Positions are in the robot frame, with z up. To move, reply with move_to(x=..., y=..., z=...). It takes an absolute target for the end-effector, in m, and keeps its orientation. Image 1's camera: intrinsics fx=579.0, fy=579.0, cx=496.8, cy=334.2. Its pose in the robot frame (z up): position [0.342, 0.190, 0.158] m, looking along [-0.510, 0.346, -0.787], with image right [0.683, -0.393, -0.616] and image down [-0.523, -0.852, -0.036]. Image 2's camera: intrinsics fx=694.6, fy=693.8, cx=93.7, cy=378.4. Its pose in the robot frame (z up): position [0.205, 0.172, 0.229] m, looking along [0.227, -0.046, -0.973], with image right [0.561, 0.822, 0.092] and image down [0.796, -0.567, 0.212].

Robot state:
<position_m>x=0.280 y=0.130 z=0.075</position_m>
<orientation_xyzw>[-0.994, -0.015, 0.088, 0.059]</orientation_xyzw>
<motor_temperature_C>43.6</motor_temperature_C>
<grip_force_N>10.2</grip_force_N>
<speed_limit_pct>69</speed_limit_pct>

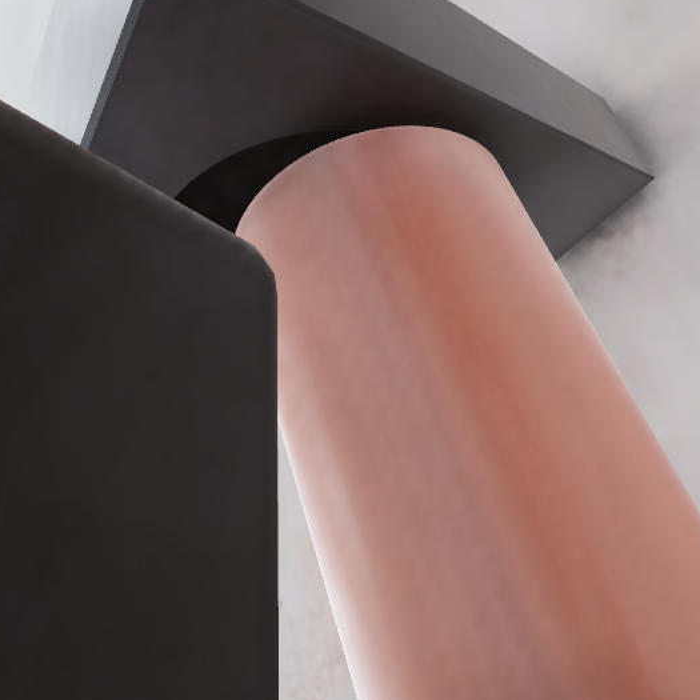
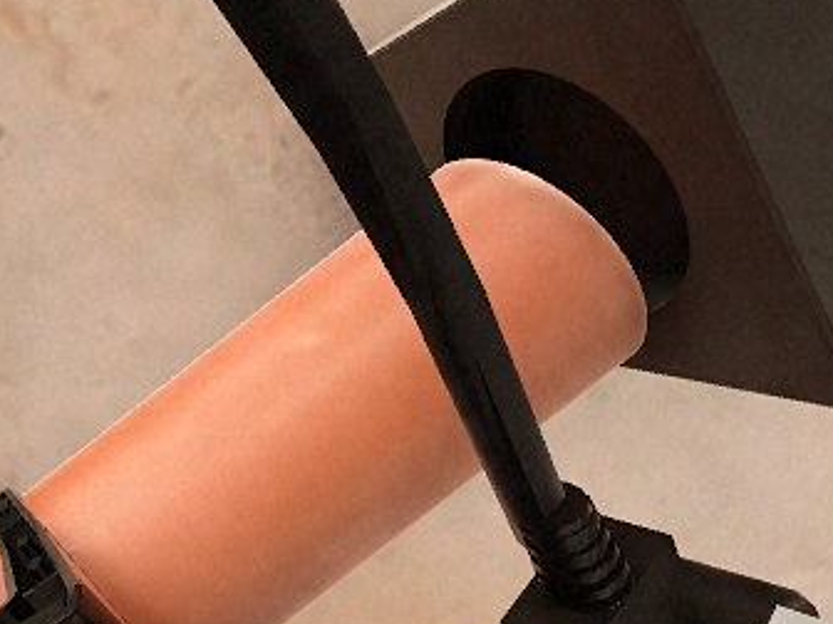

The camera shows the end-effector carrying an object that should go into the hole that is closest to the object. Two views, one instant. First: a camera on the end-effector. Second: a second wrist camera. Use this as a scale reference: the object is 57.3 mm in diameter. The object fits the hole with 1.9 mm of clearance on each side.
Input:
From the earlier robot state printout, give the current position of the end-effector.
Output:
x=0.280 y=0.130 z=0.075

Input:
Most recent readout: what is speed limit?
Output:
69%
